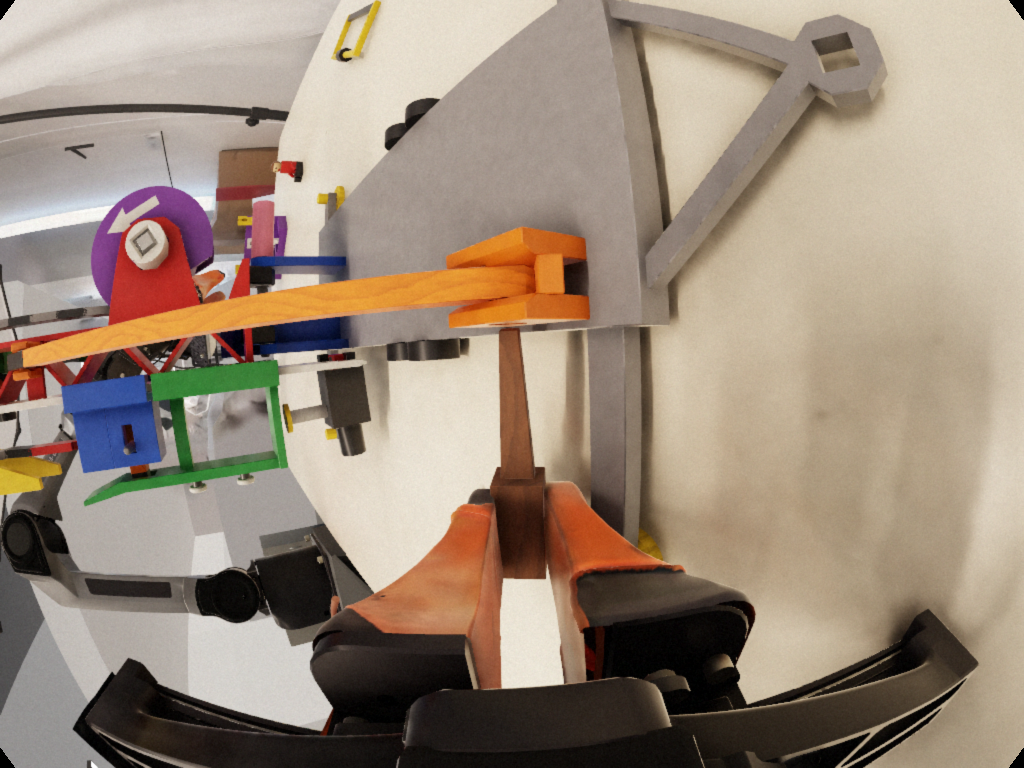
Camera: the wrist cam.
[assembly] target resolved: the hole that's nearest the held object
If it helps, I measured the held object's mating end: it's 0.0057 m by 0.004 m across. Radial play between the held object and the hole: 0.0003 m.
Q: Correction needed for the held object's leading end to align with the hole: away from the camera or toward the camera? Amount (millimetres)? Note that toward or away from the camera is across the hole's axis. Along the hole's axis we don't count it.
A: Can't tell exactly from this view: probably between 13.0 mm toward and 10.0 mm away. A closer look or another angle would help.
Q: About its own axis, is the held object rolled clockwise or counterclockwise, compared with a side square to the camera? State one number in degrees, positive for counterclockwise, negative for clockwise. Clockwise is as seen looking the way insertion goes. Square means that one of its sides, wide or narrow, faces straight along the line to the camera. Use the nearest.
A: 7.9
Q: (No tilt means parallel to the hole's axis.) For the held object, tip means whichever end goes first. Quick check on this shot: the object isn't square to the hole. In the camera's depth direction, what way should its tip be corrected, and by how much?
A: Away from the camera, 9.0°
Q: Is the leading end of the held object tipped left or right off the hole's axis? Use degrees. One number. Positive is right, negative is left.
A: 0.2
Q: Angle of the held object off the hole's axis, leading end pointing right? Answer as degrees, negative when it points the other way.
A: 0.2
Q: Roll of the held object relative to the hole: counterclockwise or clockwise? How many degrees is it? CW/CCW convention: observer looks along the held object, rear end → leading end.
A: counterclockwise, 6.9°
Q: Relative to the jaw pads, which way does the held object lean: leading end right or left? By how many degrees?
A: 0.0°
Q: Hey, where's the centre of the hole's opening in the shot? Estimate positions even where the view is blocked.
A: (507, 323)
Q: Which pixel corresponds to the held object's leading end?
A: (509, 329)
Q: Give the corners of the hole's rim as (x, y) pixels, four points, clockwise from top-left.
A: (489, 324), (525, 322), (524, 322), (490, 325)
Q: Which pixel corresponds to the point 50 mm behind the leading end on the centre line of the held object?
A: (520, 507)
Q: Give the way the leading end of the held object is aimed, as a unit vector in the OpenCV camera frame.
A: [-0.06, -0.97, -0.25]
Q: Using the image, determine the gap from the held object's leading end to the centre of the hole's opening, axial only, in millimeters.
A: 1.5 mm
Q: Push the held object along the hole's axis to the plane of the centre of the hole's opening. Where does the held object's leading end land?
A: (508, 323)
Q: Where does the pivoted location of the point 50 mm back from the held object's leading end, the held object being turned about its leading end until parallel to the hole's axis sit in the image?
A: (522, 520)
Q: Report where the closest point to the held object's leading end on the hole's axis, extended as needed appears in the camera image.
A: (507, 329)
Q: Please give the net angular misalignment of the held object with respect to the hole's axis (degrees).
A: 9.0°
